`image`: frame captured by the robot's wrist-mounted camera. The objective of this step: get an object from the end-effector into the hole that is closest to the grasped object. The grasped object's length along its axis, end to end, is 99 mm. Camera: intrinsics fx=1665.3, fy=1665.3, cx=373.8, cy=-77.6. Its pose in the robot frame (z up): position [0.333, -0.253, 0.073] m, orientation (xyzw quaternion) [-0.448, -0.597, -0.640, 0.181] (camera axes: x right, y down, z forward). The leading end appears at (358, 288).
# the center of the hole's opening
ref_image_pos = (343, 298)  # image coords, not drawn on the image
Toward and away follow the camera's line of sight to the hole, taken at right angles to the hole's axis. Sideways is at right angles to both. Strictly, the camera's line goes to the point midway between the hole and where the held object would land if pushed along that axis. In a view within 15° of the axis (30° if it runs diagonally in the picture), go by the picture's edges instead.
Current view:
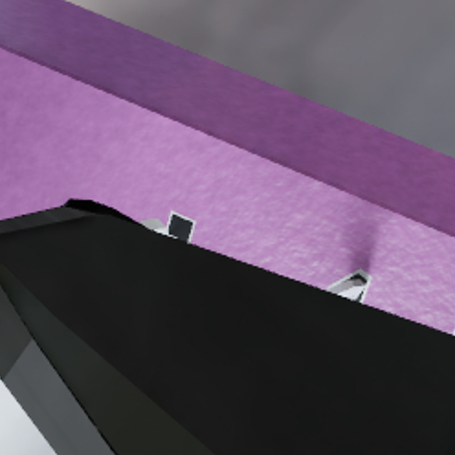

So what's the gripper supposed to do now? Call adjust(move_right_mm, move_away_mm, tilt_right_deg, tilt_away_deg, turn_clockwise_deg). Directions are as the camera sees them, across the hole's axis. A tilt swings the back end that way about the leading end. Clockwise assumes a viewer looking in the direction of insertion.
adjust(-0.6, 2.5, 12, 2, 0)
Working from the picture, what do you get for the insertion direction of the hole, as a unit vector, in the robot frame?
[0.00, 1.00, 0.00]
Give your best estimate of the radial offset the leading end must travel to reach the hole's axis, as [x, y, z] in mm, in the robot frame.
[2.5, 0.0, -0.6]
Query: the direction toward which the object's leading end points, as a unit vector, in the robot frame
[0.03, 0.98, 0.22]
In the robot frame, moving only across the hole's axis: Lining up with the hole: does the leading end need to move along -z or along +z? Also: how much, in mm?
-z, 0.6 mm
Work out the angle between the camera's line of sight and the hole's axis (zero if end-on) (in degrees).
31.8°
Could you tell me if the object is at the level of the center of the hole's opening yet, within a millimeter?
yes
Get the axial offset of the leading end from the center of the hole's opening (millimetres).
0.4 mm
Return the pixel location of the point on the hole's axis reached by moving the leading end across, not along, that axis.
(342, 300)
